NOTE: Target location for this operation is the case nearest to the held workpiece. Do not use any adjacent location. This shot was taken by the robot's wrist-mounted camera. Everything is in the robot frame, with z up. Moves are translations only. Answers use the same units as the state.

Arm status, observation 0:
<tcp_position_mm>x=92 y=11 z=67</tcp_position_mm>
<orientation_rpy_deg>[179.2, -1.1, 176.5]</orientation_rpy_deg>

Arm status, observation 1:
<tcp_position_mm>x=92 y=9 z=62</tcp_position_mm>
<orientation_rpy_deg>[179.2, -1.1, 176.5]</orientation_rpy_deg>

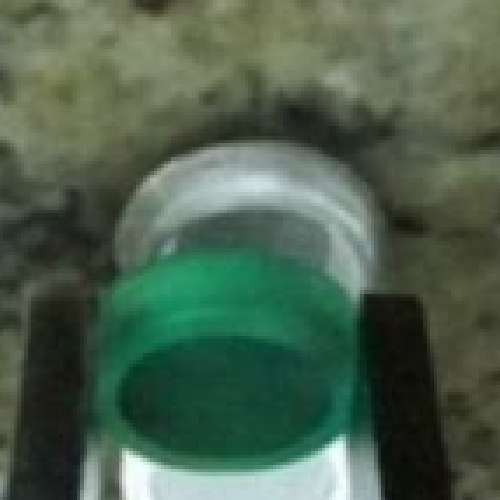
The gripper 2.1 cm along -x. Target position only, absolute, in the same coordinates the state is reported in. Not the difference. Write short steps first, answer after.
Now at x=92 y=9 z=62
Move by x=-21 y=0 z=0
x: 92 - 21 = 71
y: 9 + 0 = 9
z: 62 + 0 = 62
Answer: x=71 y=9 z=62

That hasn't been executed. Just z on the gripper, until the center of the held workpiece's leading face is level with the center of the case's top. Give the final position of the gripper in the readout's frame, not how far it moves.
x=92 y=9 z=56
